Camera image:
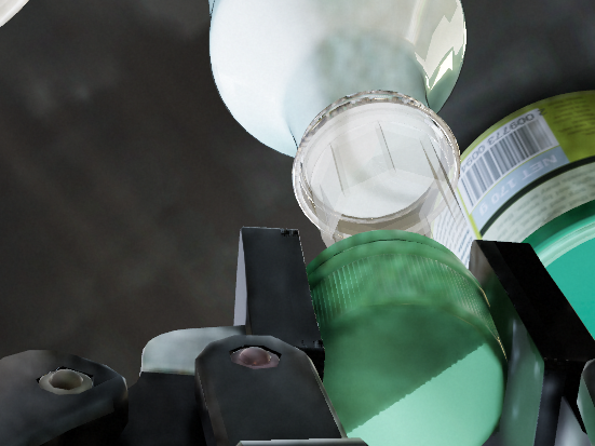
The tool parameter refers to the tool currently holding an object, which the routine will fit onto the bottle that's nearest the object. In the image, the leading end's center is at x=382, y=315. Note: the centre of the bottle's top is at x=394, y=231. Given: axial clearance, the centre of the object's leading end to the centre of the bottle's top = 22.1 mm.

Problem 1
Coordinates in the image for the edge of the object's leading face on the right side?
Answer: x=477, y=290
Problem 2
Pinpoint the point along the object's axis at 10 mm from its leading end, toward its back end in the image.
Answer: x=393, y=355
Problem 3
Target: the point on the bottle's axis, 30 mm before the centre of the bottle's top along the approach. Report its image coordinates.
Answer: x=433, y=357
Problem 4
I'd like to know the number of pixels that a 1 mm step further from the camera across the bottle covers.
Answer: 5.8
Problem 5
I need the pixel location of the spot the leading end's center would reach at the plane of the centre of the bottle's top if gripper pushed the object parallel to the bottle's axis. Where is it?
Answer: x=359, y=227
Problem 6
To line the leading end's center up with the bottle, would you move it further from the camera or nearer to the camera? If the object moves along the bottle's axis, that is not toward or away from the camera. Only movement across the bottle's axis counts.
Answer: further
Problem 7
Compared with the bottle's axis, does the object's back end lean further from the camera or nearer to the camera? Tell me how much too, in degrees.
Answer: 7° nearer
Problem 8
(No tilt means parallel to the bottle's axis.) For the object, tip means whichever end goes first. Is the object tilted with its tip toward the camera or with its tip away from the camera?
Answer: It's tilted 7° with its tip away from the camera.
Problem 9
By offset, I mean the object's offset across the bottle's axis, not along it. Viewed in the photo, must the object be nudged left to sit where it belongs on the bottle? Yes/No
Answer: No
